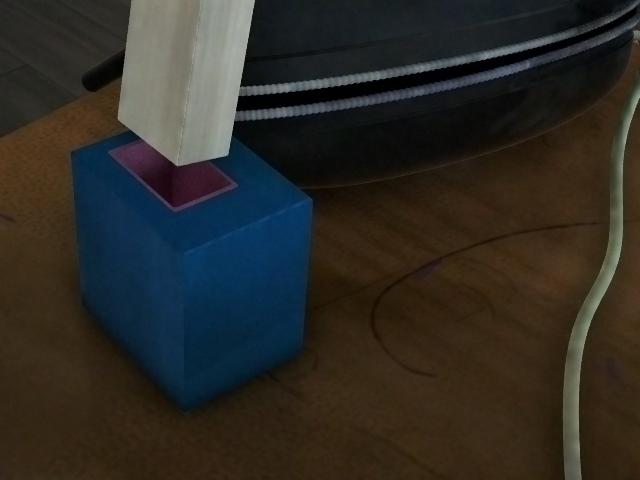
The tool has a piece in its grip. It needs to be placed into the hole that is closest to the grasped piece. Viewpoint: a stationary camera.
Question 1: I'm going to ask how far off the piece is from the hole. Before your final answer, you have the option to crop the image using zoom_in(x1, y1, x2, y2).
zoom_in(0, 0, 330, 330)
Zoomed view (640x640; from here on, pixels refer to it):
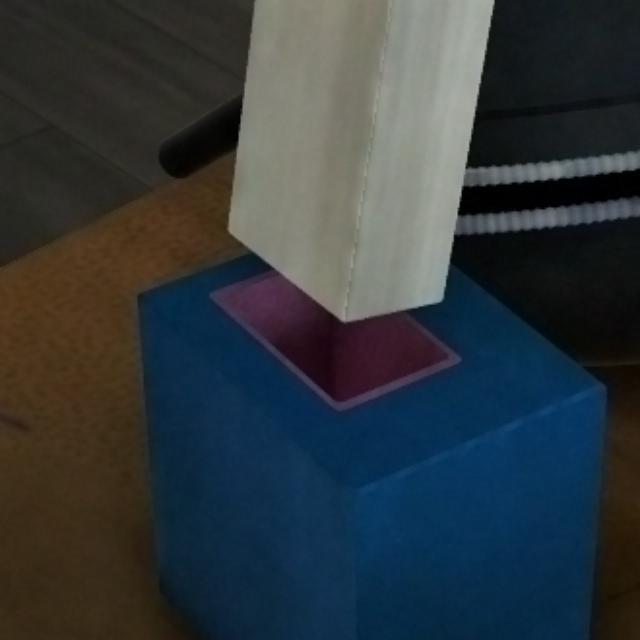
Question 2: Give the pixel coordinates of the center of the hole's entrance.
(333, 326)
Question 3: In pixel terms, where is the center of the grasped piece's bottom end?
(333, 267)
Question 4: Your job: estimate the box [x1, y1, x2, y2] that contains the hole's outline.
[218, 255, 451, 403]
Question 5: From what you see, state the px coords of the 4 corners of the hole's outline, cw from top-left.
(218, 297), (329, 255), (451, 357), (338, 403)
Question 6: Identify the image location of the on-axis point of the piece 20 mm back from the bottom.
(356, 113)
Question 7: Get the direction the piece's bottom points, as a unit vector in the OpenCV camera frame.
[-0.19, 0.85, 0.50]
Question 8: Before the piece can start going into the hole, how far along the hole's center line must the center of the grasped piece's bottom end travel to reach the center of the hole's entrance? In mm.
8.6 mm
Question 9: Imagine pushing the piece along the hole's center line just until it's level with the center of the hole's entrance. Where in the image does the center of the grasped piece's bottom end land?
(334, 326)
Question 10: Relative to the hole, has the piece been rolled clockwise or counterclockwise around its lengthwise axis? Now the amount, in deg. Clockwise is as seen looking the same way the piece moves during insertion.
1 degree counterclockwise
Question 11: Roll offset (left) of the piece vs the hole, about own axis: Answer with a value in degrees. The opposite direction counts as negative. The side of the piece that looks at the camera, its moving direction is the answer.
-1
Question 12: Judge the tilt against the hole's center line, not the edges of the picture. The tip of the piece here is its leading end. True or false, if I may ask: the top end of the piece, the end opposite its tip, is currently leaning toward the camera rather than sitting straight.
False
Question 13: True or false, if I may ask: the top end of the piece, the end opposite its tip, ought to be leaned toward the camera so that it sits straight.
True
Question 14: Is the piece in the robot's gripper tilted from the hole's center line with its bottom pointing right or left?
left
